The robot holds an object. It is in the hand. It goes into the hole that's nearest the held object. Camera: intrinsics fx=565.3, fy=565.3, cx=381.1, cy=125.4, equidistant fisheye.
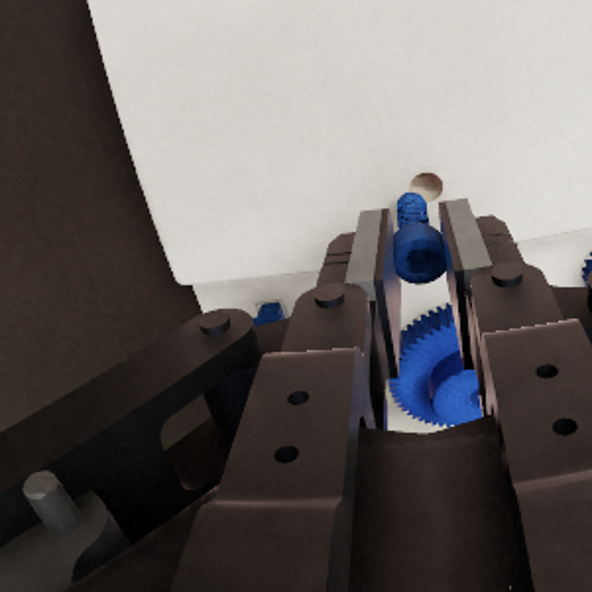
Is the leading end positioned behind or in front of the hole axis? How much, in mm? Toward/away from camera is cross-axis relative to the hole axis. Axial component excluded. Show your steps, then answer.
Leading end at x=411, y=205, hole at x=425, y=188
Gap along the axis ≈ 1.5 mm
Pushed straight in, it lands at x=411, y=202
Its miss has a component of 10.3 px away from the viewer
Scale that way ≈ 3.23 px/mm
Offset = 10.3 / 3.23 = 3.2 mm
Answer: Behind, 3.2 mm
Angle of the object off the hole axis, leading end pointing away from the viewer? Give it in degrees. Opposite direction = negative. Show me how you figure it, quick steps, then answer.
If it were straight, the object would be seen about 32° from end-on
It's seen about 28° from end-on
Its rear end leans 32 - 28 = 4° toward the viewer, so its leading end points away from the viewer
Answer: 4
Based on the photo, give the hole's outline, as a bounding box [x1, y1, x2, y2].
[408, 173, 442, 202]
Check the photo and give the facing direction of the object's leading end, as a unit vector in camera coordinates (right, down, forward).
[-0.03, -0.33, 0.94]
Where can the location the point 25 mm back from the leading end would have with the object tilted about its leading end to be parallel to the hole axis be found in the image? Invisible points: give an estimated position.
x=422, y=261
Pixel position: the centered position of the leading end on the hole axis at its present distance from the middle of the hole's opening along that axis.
x=426, y=191
